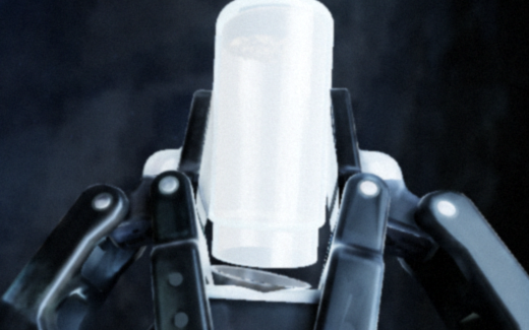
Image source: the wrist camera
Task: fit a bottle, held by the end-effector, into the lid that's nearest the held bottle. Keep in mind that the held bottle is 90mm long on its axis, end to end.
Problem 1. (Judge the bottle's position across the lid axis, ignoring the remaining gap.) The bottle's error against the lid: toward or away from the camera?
Toward
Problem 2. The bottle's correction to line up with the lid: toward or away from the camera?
Away
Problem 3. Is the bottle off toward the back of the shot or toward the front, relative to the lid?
Toward the front
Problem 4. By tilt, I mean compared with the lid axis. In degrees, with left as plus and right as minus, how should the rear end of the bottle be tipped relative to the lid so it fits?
-7°
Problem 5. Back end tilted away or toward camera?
toward
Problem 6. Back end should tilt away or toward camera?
away
